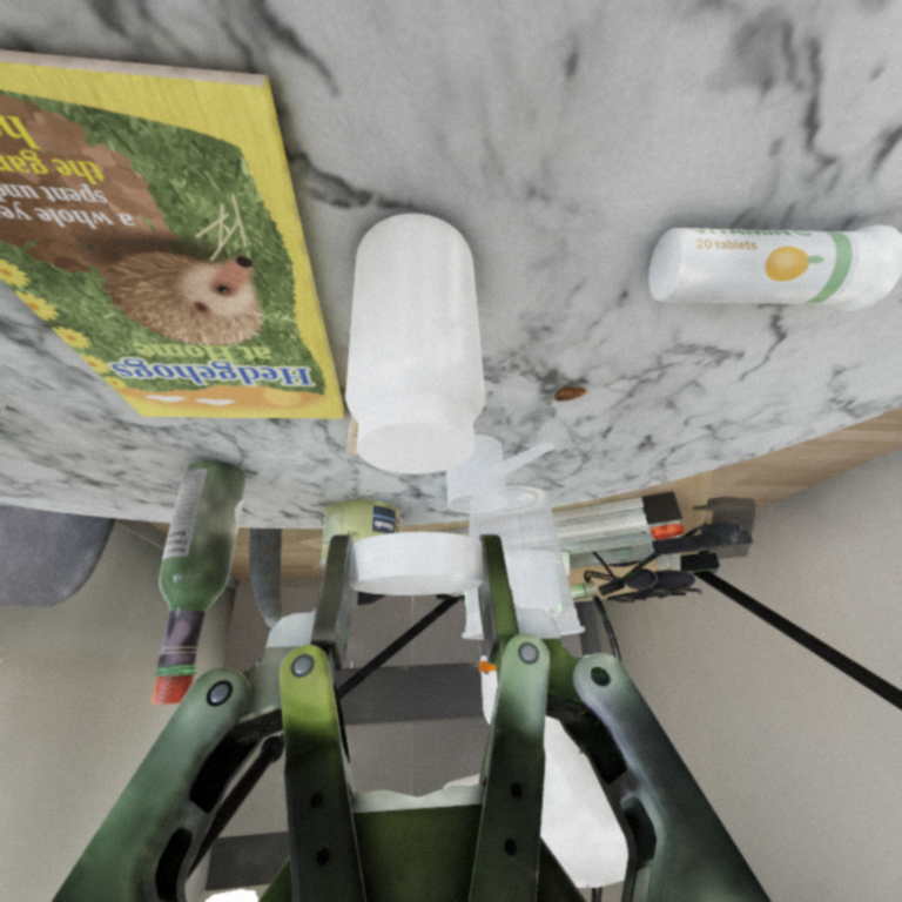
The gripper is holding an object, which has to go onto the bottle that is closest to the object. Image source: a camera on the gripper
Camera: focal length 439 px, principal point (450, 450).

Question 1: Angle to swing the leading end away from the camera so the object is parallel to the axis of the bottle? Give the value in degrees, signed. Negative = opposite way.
1
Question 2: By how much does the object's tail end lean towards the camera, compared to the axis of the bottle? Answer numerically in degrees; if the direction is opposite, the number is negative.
-1
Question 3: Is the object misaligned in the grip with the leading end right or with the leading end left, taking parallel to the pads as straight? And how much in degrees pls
0°
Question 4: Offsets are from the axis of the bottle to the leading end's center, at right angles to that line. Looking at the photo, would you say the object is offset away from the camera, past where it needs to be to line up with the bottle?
Yes
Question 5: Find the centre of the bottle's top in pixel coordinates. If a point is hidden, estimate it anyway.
(416, 451)
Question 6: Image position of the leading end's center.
(417, 548)
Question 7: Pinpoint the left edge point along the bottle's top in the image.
(357, 451)
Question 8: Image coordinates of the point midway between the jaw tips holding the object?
(417, 544)
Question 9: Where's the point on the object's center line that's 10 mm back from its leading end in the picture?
(417, 577)
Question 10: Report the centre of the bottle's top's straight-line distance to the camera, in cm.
15.5 cm
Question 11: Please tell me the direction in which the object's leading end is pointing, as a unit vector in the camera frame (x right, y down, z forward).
[-0.03, -0.91, 0.42]
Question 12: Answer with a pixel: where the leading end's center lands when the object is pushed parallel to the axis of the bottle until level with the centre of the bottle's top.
(417, 470)
